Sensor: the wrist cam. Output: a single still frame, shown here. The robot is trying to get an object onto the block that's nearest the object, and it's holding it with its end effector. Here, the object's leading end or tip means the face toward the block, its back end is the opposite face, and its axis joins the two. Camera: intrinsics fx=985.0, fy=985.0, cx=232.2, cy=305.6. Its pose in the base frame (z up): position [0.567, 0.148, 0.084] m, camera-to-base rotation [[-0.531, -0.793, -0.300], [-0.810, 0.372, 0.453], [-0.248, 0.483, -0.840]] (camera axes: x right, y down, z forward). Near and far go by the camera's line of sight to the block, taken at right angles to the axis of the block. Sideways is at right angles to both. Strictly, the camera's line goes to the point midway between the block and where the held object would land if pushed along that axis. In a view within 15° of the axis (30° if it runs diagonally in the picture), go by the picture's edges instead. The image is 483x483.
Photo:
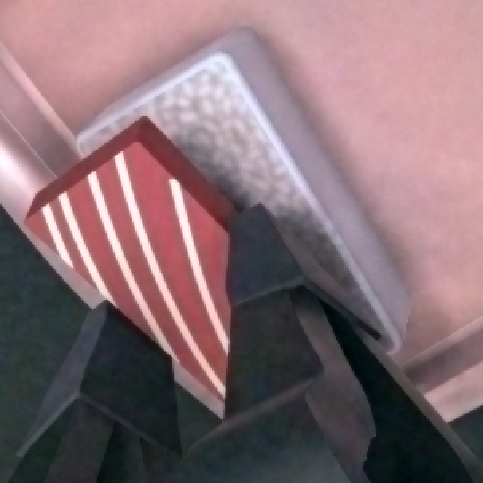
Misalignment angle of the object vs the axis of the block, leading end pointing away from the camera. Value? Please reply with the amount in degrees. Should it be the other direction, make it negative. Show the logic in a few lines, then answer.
Leading end at [220, 285]
10 mm back along its center line: [216, 318]
If it were straight, that would be at [206, 311]
The difference has a component of 2.7 px away from the camera
At about 4.52 px/mm, that's 2.7 / 4.52 = 0.6 mm
Its back end leans asin(0.6 / 10) = 3° that way, so its leading end points towards the camera
Answer: -3
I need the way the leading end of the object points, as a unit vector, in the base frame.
[0.23, 0.07, -0.97]
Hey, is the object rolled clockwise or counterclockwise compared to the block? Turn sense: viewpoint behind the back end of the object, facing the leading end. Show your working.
Across its leading end, its midline runs from [86, 154] to [333, 395]
Matched to the block, that would run from [101, 144] to [319, 402]
So it's rolled about 6° counterclockwise
Answer: Counterclockwise
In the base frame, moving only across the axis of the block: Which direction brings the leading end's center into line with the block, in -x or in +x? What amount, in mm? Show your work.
Move right ≈ -0.4 mm, along [-0.86, -0.52, 0.00]
Move away from the camera ≈ -2.7 mm, along [-0.52, 0.86, 0.00]
x: -0.4 × -0.86 + -2.7 × -0.52 = 1.7 mm
Answer: 1.7 mm +x
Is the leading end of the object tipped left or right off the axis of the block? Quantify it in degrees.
13° left
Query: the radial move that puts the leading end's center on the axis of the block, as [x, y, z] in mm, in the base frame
[1.8, -2.1, 0.0]
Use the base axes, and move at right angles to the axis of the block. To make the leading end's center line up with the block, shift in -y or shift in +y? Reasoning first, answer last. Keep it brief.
Move right ≈ -0.4 mm, along [-0.86, -0.52, 0.00]
Move away from the camera ≈ -2.7 mm, along [-0.52, 0.86, 0.00]
y: -0.4 × -0.52 + -2.7 × 0.86 = -2.1 mm
Answer: -y
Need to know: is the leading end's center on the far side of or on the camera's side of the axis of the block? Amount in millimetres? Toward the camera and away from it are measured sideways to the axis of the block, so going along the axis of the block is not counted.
2.7 mm to the far side
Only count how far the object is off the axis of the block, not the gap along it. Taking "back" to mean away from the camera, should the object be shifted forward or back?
forward
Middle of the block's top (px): [238, 248]
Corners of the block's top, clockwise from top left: [69, 143], [219, 51], [404, 352], [254, 411]
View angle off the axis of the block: 30°
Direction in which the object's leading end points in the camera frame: [0.07, -0.62, 0.78]
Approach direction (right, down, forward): [0.25, -0.48, 0.84]
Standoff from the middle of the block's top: 11.0 mm
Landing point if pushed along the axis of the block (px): [234, 259]
